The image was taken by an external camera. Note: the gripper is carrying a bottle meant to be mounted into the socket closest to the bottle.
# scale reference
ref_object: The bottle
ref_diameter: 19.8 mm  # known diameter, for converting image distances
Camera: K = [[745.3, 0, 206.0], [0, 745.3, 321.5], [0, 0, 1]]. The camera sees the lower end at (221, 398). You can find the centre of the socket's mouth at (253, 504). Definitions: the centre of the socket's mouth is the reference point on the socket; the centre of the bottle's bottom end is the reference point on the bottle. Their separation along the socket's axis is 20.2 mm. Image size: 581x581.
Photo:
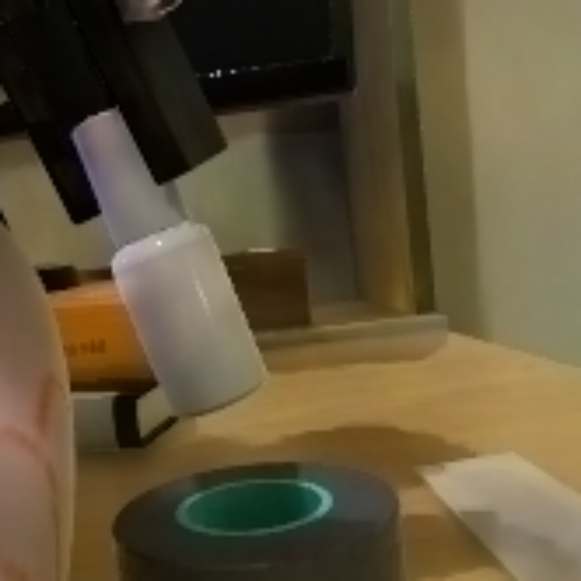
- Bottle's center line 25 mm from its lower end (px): (171, 277)
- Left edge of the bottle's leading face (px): (173, 417)
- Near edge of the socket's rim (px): (257, 530)
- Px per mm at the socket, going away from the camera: 1.8
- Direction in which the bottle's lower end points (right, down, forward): [0.38, 0.92, 0.11]
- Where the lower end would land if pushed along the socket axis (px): (232, 500)
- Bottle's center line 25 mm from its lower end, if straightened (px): (206, 268)
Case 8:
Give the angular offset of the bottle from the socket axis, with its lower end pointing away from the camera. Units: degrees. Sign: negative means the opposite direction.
+2
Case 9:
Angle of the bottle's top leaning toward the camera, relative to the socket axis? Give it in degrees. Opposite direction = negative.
+2
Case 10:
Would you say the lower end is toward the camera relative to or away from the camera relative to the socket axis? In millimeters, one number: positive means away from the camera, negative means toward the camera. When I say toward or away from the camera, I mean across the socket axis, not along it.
+3.6
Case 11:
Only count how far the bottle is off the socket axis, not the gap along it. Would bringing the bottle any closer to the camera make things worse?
No
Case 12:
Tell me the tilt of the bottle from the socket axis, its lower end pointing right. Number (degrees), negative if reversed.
+16
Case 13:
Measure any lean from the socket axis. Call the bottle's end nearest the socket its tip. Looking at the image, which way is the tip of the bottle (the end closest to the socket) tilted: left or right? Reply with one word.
right
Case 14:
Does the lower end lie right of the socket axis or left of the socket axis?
Left
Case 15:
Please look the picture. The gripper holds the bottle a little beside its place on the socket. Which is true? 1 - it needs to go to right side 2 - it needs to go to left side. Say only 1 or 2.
1
